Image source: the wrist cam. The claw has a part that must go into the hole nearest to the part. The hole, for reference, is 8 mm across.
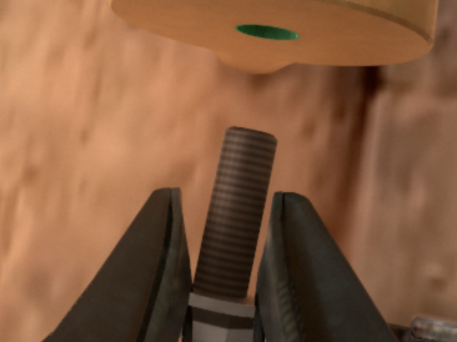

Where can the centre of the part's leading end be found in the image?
(251, 131)
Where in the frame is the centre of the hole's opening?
(267, 32)
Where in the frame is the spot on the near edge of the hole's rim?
(268, 26)
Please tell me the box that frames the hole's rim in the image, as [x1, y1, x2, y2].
[237, 24, 297, 39]
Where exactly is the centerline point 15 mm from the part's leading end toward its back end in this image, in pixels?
(227, 249)
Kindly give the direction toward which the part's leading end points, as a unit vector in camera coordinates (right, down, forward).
[0.20, -0.97, 0.10]
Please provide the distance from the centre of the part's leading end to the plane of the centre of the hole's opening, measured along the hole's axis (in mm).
13.1
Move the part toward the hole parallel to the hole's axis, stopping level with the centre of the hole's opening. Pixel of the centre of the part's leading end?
(266, 29)
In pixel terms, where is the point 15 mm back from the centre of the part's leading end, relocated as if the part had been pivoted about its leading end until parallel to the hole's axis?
(234, 250)
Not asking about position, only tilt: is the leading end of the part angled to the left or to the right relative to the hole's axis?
Right
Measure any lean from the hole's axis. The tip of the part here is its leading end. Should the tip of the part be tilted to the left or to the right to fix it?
The tip should be tilted to the left.
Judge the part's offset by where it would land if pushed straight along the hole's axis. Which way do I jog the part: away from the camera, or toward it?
away
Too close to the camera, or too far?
Too close.
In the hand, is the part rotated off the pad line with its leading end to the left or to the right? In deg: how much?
10 degrees right
